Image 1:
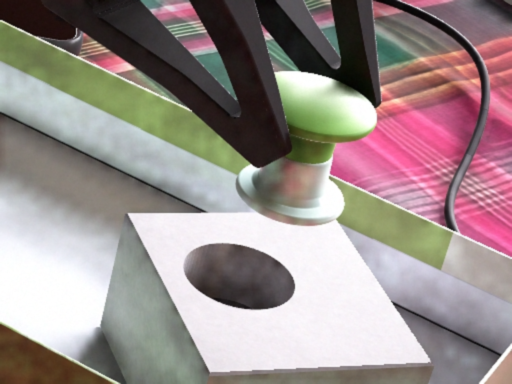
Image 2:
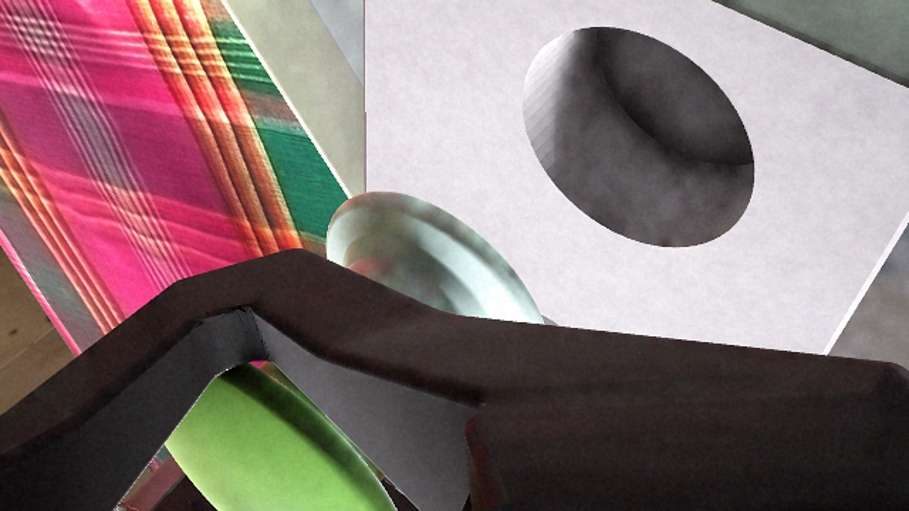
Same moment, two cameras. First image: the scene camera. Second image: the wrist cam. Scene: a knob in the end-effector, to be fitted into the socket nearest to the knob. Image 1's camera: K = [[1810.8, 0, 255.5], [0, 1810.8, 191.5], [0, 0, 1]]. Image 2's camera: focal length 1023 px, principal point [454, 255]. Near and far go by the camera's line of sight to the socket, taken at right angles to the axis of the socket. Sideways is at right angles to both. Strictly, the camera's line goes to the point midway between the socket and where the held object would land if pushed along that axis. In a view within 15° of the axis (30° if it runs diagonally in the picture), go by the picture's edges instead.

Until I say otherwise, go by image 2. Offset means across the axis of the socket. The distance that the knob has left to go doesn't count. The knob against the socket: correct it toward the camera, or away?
toward the camera
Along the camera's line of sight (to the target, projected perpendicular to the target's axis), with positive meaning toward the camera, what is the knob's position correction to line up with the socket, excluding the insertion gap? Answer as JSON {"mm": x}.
{"mm": 7.2}
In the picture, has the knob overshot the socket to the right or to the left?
It has overshot to the left.
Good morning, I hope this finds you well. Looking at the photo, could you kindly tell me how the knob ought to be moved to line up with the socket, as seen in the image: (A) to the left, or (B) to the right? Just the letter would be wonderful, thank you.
B
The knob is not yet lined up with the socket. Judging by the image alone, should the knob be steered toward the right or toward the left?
Toward the right
